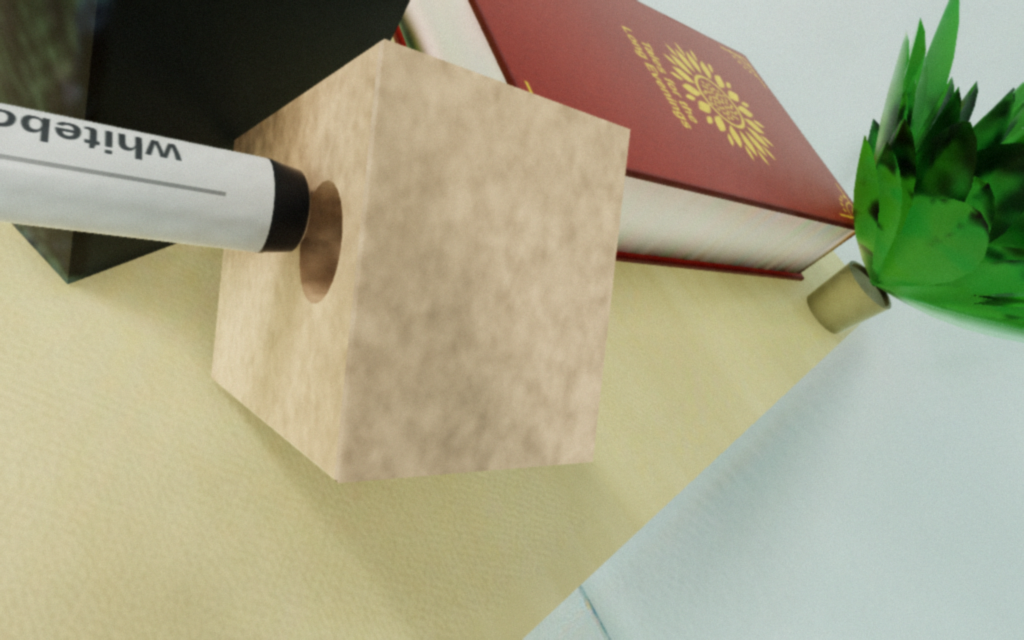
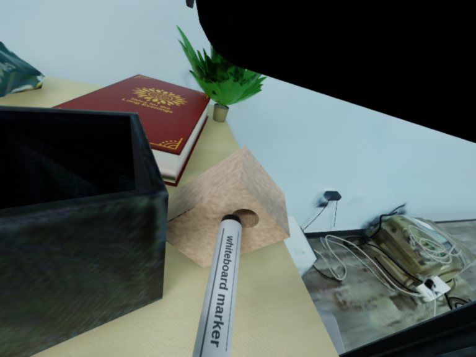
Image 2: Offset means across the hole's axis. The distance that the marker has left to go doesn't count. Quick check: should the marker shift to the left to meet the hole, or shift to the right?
It should shift to the right.

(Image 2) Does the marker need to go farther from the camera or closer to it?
Closer to the camera, by 2 mm.

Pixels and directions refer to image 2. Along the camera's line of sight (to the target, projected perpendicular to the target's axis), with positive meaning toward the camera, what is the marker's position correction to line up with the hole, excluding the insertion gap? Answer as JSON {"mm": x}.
{"mm": 2}
